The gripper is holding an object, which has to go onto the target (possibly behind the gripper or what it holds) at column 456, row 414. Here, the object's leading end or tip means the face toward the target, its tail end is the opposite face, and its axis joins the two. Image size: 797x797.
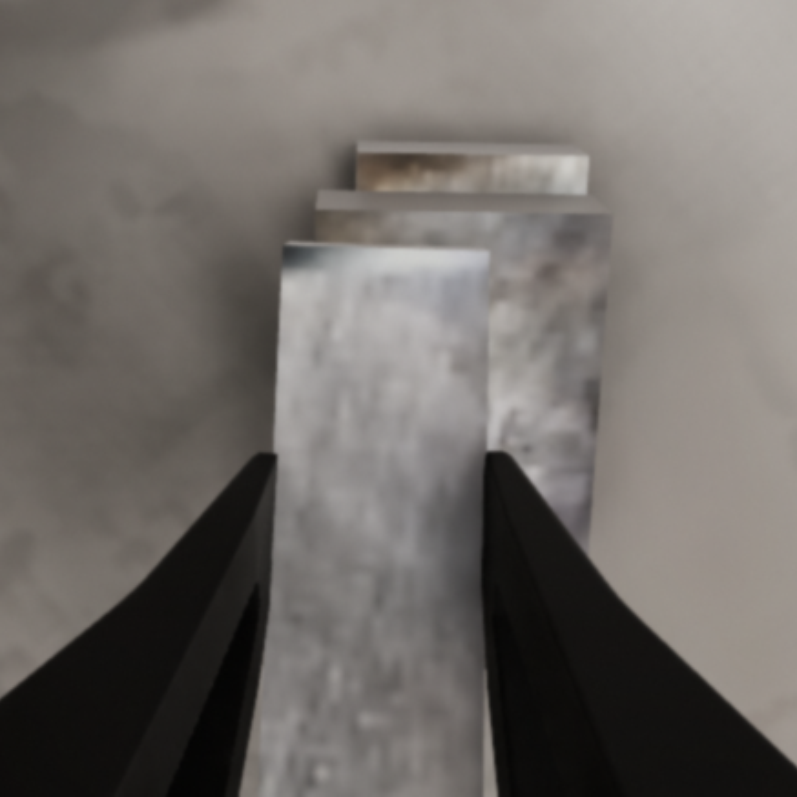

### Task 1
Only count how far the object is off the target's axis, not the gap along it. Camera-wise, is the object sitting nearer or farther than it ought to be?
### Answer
nearer

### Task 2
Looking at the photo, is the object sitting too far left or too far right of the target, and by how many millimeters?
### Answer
Too far left, 14.2 mm

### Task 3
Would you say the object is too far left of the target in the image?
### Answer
Yes

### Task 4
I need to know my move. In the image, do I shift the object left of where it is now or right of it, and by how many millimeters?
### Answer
Right of it, 14.2 mm

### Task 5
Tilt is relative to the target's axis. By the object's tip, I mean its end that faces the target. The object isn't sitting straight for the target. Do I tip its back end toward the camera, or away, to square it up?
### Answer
Away

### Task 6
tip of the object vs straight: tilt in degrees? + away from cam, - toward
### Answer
+16.2°

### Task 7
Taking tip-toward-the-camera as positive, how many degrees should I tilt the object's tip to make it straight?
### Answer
16.2 degrees
